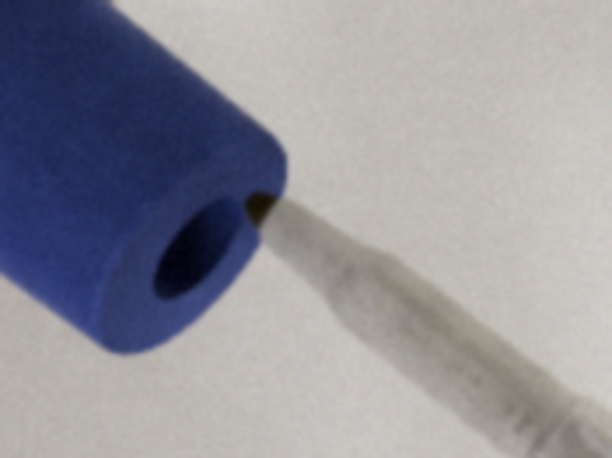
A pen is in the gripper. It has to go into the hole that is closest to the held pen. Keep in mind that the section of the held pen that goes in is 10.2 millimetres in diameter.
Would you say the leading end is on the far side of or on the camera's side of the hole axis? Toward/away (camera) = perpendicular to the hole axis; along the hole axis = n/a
Camera's side
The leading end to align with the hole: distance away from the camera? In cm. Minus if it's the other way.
+0.49
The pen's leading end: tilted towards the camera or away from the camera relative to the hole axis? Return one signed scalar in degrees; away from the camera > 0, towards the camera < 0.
+1
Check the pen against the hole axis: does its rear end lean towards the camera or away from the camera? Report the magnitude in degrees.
Towards, 1°
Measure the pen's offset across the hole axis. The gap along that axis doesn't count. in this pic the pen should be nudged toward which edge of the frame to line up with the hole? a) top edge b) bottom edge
b
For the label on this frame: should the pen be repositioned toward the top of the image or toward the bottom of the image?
Bottom
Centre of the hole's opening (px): (199, 249)
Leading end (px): (250, 198)
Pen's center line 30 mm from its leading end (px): (542, 424)
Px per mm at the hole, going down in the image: 11.2
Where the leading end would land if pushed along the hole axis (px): (224, 178)
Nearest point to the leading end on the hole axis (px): (223, 267)
